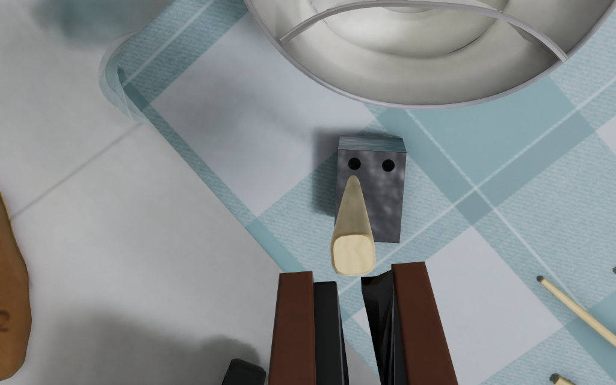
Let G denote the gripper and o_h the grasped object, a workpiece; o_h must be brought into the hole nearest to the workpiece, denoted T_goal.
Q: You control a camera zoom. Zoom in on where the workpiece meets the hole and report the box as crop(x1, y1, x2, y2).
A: crop(310, 110, 410, 210)
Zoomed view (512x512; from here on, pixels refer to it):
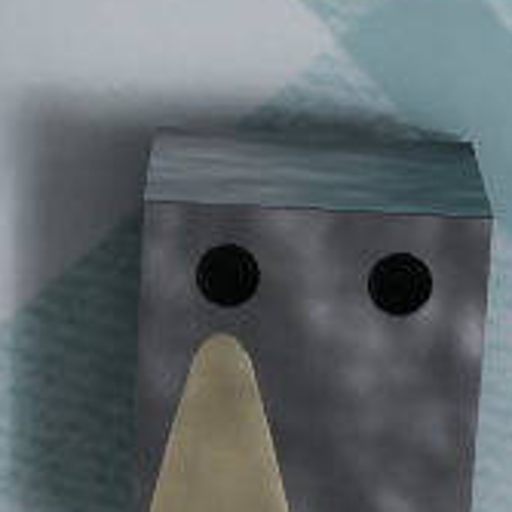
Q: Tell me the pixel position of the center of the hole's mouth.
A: (227, 275)
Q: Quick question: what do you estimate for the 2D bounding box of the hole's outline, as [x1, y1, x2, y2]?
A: [195, 243, 260, 307]
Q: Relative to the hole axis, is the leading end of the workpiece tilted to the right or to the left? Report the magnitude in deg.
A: 0°
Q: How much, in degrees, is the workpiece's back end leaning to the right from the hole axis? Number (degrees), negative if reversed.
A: 0
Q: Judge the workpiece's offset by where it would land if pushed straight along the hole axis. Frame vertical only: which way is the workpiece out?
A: Toward the bottom
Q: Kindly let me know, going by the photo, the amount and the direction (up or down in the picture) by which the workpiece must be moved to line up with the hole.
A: Up, 1.5 mm
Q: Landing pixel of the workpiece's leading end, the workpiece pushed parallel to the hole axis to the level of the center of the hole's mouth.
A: (224, 292)
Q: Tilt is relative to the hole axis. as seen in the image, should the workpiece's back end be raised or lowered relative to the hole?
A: it should be lowered.
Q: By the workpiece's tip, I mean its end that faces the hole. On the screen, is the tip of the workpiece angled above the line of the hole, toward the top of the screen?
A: No
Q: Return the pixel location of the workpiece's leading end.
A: (221, 354)
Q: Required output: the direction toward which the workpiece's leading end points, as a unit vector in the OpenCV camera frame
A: [0.07, -0.06, 1.00]
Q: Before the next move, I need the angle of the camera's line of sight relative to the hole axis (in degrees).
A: 14°
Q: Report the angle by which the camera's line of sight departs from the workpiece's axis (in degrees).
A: 2°
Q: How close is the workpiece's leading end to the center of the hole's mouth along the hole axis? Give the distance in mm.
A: Can't tell exactly when looking along the axis: probably 17 to 48 mm. A side view would settle it.
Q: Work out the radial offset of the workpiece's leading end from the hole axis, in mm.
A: 1.6 mm
